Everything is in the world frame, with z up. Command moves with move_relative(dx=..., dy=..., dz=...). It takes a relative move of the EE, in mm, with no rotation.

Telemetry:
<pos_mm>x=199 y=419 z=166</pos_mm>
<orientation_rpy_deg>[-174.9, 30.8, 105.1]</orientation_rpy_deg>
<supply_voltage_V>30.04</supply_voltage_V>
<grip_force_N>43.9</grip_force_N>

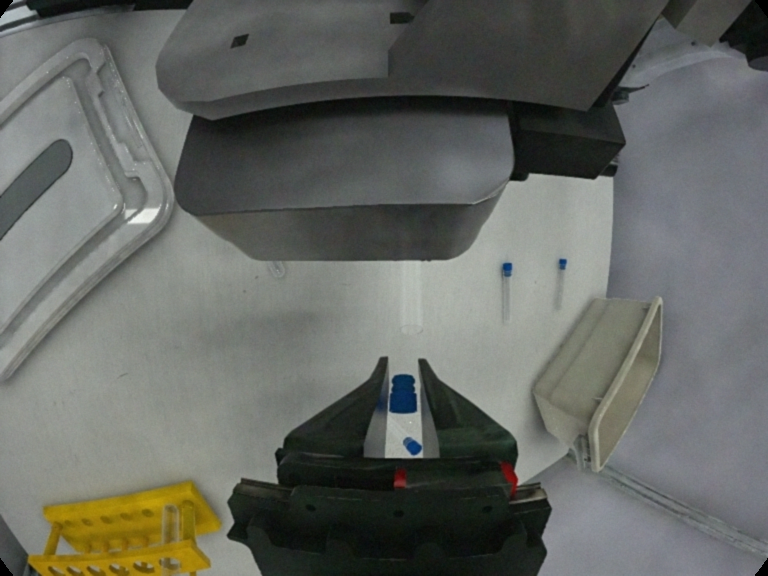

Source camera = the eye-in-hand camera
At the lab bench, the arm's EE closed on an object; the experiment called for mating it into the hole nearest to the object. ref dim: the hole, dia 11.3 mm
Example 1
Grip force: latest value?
43.9 N
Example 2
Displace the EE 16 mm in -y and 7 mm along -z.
move_relative(dx=0, dy=-16, dz=-7)
